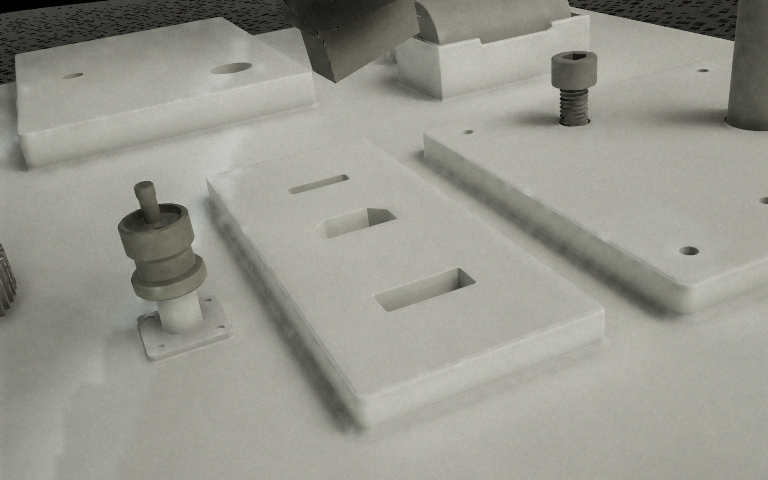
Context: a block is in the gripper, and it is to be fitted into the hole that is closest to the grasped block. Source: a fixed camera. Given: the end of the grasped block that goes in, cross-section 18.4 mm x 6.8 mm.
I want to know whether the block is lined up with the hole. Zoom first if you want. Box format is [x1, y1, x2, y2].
[230, 0, 660, 430]
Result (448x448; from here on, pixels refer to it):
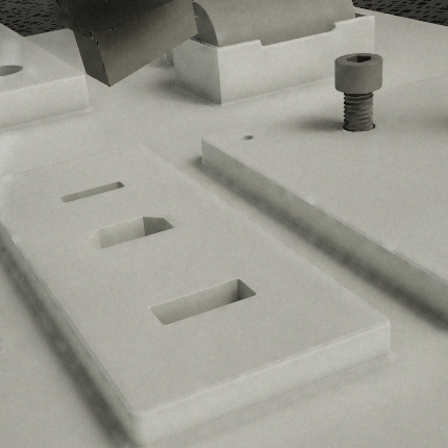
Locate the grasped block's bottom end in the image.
(142, 53)
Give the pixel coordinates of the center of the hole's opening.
(202, 300)
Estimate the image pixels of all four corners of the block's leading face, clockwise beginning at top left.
(85, 73), (172, 22), (198, 33), (110, 87)
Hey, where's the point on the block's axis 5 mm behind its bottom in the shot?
(135, 25)
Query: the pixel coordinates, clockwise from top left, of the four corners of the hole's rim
(147, 306), (238, 277), (257, 294), (164, 324)
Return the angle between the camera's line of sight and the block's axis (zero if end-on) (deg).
61
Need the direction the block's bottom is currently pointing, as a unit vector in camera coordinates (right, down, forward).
[0.20, 0.70, 0.68]
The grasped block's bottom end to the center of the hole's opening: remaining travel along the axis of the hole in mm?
47.9 mm
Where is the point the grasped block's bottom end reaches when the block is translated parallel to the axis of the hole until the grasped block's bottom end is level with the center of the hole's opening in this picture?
(171, 304)
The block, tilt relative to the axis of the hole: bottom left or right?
Right
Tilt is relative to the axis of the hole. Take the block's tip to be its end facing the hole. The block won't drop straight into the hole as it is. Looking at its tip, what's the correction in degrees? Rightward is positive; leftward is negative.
-6°
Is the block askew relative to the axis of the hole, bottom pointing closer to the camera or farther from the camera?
Farther
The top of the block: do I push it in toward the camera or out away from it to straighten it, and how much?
Out away from the camera, 16 degrees
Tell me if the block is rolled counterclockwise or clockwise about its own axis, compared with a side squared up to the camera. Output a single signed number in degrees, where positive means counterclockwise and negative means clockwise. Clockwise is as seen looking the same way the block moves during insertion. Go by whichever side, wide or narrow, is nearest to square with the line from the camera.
+31
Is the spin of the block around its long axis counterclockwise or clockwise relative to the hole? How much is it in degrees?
12 degrees counterclockwise
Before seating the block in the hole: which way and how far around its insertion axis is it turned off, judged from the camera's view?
counterclockwise 12°
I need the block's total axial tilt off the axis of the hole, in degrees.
18
